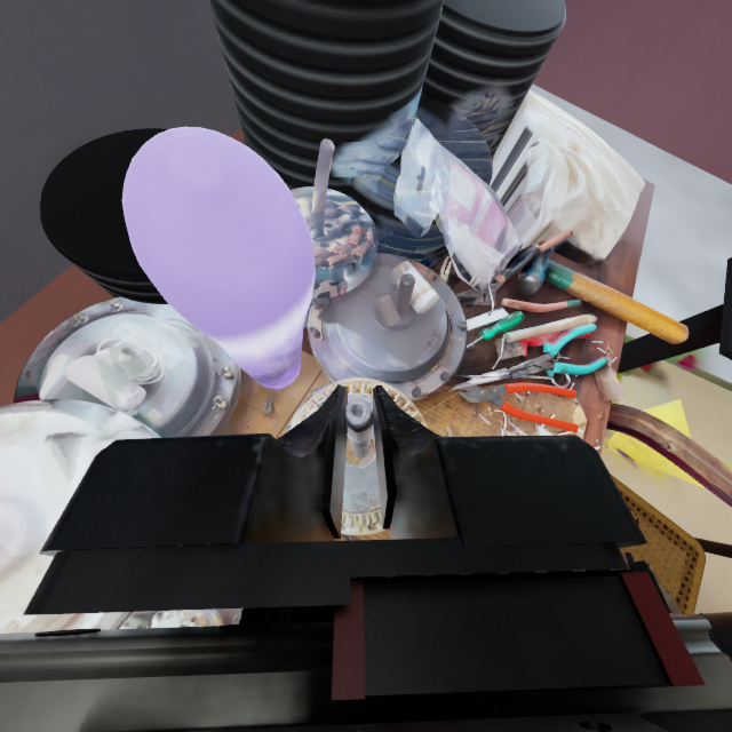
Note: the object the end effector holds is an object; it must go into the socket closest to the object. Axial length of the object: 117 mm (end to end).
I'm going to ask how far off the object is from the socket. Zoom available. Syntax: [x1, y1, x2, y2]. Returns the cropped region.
[290, 400, 410, 520]
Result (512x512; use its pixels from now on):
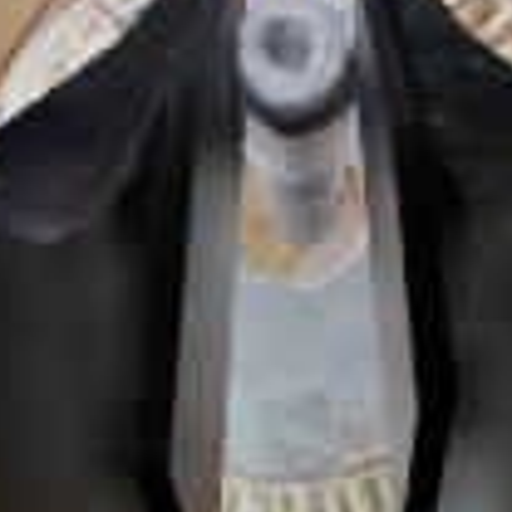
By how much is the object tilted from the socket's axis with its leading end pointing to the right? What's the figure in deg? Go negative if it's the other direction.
7
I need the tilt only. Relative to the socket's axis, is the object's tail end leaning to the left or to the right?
left
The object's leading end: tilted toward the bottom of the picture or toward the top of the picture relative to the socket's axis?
down
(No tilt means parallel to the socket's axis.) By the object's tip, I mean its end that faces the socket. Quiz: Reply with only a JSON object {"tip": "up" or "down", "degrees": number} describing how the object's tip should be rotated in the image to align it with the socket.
{"tip": "up", "degrees": 6}
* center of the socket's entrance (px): [300, 211]
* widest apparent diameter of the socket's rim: 145 px
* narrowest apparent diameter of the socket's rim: 138 px
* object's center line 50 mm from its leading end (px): [300, 160]
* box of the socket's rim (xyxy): [230, 140, 370, 285]
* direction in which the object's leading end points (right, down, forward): [0.00, 0.42, 0.91]
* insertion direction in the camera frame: [-0.13, 0.32, 0.94]
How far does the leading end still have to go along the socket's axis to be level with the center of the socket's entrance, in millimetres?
Hard to tell from nearly end-on: roughly 0 to 25 mm. A side view would help.
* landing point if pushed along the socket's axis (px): [301, 210]
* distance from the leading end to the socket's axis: 0.3 mm
